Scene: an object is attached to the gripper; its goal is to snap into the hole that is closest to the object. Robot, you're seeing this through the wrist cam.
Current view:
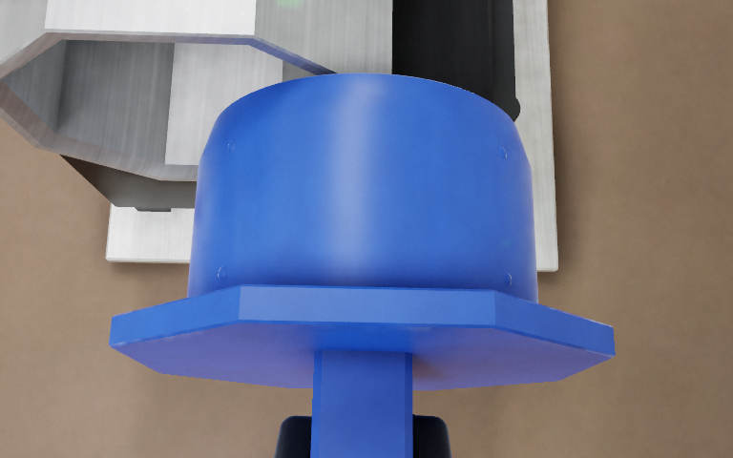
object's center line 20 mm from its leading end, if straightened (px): (363, 276)
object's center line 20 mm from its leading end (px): (363, 274)
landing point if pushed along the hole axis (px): (365, 129)
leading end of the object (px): (365, 146)
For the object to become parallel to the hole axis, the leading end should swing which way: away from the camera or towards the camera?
towards
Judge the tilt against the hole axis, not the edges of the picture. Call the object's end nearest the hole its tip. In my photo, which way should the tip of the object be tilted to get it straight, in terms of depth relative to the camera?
Toward the camera
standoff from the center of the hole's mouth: 2.7 mm
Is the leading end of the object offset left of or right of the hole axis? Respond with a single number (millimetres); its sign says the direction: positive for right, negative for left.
25.7
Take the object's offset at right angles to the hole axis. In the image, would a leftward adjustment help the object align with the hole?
Yes
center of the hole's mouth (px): (195, 126)
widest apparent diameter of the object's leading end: 310 px
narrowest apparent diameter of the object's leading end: 128 px
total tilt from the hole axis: 4 degrees
